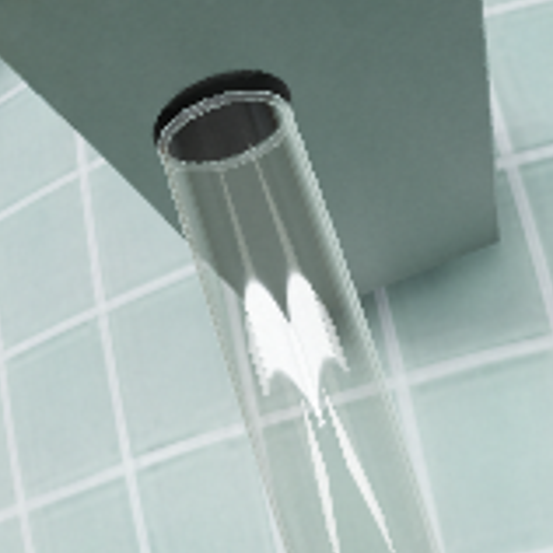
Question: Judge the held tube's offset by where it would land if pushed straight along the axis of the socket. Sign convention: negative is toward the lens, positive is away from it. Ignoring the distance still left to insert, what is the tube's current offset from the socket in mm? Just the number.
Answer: -1.6
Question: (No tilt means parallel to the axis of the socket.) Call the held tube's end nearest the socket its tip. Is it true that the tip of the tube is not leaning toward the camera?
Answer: No
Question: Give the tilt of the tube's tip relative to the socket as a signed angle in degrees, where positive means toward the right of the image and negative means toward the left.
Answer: +3°
